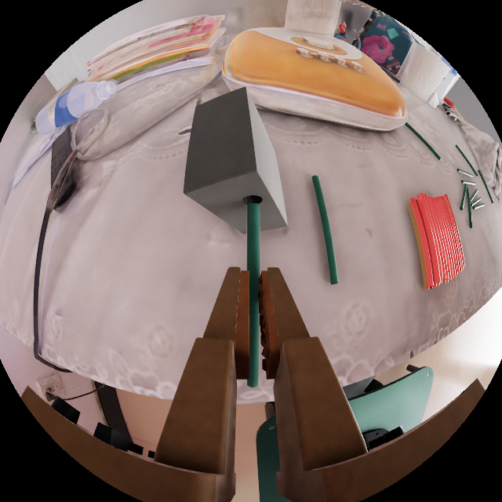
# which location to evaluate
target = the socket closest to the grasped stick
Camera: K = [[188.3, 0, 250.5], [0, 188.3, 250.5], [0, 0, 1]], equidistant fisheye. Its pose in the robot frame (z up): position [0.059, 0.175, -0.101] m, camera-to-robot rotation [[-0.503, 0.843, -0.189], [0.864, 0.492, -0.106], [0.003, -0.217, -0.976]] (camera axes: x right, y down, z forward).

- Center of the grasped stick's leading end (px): (253, 204)
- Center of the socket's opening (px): (251, 200)
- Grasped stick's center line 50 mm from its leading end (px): (253, 333)
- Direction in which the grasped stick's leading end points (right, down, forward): [0.00, -1.00, 0.08]
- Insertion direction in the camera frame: [-0.08, -0.97, 0.22]
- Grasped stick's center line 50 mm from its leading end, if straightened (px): (264, 338)
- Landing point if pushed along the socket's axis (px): (252, 200)
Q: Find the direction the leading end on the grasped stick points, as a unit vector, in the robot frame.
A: [-0.86, -0.50, 0.13]
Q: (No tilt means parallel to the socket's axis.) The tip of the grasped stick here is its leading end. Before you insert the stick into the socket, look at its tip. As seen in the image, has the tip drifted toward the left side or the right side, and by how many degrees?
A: The right side, 5 degrees
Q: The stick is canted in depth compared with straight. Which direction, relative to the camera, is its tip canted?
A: Toward the camera
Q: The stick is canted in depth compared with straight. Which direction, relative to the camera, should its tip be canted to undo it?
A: Away from the camera
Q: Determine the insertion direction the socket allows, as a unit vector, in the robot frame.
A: [-0.82, -0.57, 0.00]
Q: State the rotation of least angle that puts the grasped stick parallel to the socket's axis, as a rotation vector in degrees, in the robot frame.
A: [4, -6, 5]
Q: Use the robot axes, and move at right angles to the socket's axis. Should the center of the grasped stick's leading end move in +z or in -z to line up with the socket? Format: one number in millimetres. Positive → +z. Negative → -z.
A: 0.0
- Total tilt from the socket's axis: 9°
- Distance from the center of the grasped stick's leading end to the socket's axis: 0.4 mm
